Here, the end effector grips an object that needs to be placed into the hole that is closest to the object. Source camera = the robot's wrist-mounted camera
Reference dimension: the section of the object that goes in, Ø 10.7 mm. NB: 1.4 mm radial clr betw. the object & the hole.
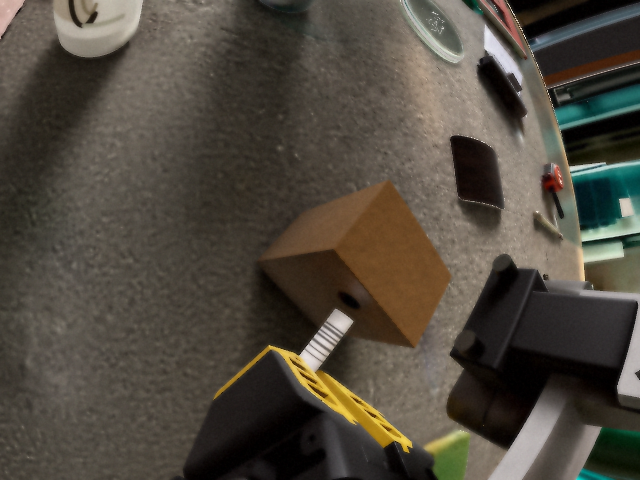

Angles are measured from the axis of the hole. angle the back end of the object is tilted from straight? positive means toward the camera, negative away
-15°
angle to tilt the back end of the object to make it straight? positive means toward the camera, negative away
+15°
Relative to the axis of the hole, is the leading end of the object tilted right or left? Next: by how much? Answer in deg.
Right, 1°
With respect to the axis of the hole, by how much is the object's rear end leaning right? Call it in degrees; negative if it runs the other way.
-1
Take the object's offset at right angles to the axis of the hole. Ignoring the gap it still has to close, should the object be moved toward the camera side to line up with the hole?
No
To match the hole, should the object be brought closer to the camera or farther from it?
Farther
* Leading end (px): [344, 315]
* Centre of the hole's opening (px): [348, 300]
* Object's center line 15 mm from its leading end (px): [325, 340]
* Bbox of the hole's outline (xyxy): [337, 291, 360, 309]
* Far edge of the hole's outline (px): [345, 304]
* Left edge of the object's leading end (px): [335, 308]
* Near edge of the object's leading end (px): [345, 314]
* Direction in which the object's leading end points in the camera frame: [0.60, -0.76, 0.23]
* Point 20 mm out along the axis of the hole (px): [326, 331]
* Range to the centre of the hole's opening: 15.8 cm
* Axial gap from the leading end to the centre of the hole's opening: 9.4 mm
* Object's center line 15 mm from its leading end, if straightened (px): [326, 339]
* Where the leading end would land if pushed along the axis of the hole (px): [354, 300]
